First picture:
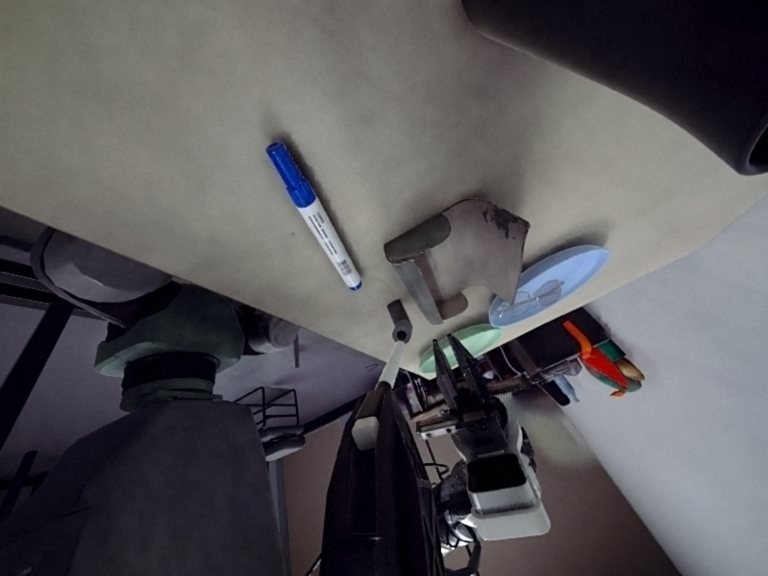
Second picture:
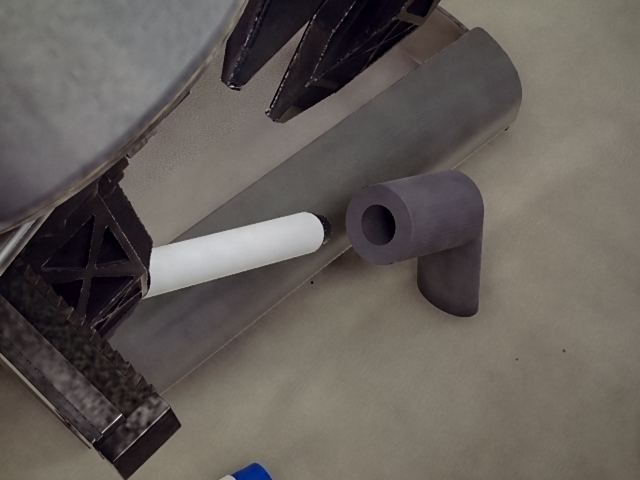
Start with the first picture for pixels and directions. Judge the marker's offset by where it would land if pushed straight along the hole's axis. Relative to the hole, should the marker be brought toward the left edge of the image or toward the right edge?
It should be brought toward the left edge.
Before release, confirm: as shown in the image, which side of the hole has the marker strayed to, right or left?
Right
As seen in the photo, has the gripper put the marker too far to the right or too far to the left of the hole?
It has put it too far to the right.
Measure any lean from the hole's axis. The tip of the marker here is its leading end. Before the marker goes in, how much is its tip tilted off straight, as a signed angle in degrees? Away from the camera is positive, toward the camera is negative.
-4.9°
